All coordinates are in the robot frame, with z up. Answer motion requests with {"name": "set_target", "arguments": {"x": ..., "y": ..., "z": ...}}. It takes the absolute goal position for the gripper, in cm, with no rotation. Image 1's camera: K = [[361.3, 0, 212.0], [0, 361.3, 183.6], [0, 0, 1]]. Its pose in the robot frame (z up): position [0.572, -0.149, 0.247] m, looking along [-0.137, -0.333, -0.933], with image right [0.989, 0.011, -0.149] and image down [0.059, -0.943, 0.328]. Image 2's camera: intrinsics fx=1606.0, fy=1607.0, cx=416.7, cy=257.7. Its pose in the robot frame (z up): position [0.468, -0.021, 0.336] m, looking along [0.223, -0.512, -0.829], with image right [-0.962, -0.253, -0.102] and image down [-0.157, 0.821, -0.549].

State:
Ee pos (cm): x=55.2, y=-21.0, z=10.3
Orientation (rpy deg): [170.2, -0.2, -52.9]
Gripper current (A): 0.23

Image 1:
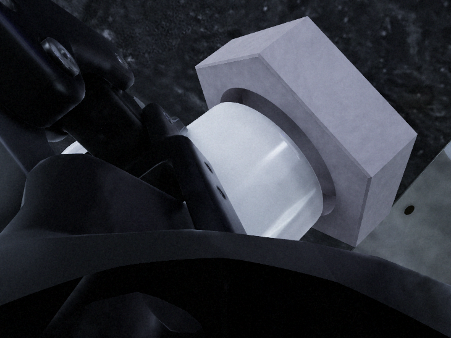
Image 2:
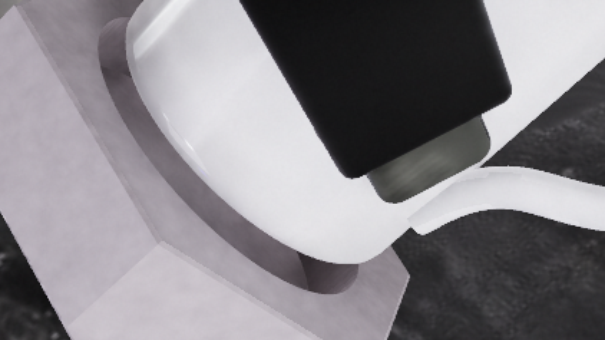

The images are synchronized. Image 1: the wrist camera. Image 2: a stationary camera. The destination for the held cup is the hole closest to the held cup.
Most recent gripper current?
0.23 A
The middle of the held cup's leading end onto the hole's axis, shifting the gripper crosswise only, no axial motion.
{"name": "set_target", "arguments": {"x": 55.2, "y": -20.9, "z": 10.4}}
